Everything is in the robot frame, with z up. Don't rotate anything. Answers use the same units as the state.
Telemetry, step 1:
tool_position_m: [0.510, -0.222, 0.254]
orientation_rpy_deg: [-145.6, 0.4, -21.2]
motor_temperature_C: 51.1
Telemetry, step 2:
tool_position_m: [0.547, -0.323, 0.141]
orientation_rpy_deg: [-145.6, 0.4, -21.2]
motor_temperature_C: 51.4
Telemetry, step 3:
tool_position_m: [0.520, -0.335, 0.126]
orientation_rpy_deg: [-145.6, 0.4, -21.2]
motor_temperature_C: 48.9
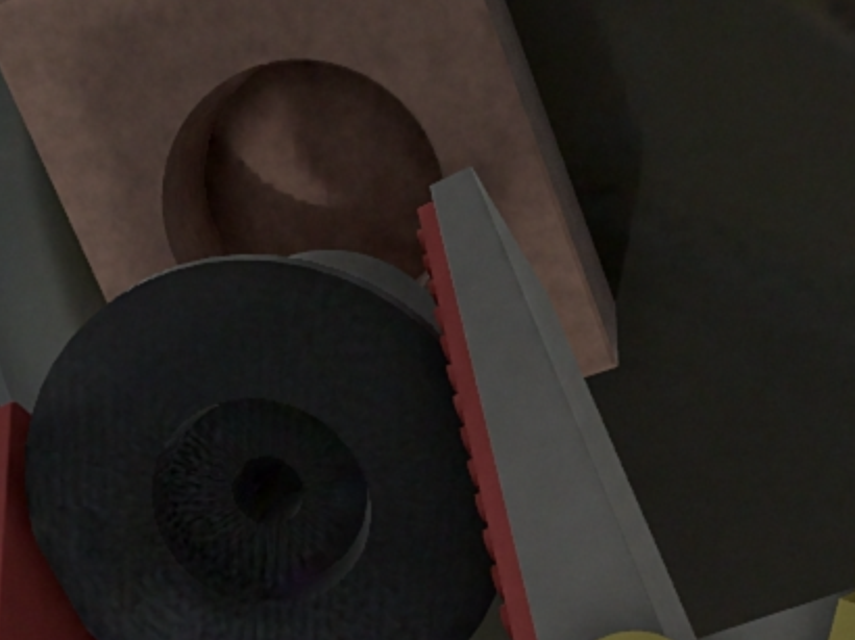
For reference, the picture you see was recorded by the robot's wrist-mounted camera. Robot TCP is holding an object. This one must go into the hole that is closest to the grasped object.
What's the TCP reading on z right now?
0.126 m
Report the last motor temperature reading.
48.9 C
